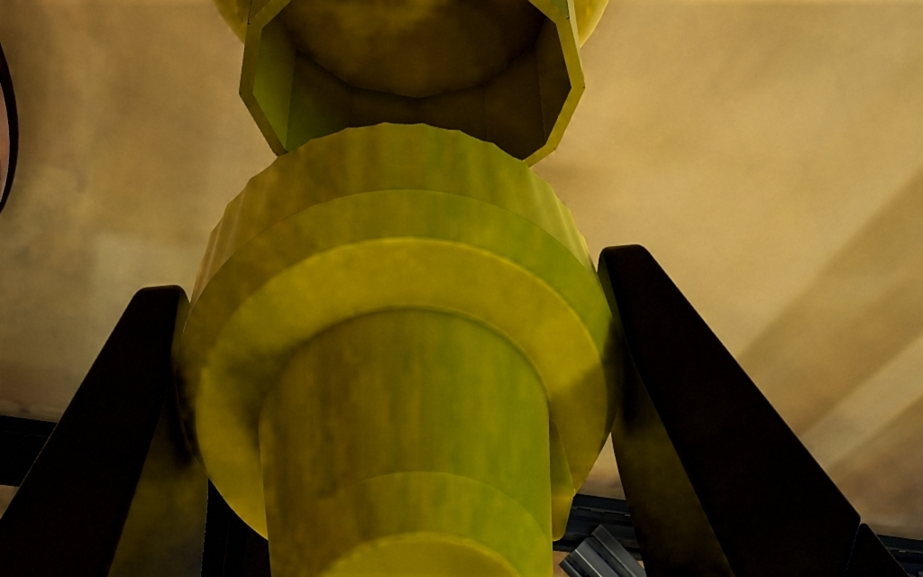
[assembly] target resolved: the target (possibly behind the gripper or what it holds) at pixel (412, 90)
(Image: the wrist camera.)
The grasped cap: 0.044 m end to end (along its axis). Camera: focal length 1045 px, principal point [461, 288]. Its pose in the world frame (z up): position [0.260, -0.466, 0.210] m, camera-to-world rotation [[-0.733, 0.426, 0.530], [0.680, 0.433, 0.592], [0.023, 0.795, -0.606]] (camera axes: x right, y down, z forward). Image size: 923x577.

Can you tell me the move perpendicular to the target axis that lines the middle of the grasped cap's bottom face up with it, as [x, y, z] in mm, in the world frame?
[-11.8, -9.9, 0.0]
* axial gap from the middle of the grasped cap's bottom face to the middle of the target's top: 16.5 mm
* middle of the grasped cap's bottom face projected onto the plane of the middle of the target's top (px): [400, 192]
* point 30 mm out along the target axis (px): [410, 329]
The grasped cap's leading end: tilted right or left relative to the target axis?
left
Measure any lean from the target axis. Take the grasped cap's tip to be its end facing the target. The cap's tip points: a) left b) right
a
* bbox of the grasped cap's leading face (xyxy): [197, 120, 591, 466]
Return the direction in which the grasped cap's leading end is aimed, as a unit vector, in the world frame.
[0.32, 0.26, -0.91]
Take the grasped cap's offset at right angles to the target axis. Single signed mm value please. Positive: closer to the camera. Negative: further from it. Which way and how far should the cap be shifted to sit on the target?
15.4
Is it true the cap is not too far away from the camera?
No
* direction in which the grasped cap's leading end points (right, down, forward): [-0.08, -0.47, 0.88]
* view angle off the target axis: 42 deg
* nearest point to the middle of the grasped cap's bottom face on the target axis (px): [411, 211]
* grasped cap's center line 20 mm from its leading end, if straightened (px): [395, 482]
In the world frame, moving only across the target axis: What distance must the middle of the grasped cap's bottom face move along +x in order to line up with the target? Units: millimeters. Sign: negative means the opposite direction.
-11.8
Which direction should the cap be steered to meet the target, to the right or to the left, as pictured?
It should be steered to the right.
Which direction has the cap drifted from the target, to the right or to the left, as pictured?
It has drifted to the left.
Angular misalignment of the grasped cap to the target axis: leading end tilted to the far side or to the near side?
far side
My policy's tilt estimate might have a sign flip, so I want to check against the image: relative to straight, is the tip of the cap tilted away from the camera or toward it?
The tip is tilted away from the camera.
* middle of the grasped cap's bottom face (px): [398, 309]
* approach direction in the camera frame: [-0.02, -0.79, 0.61]
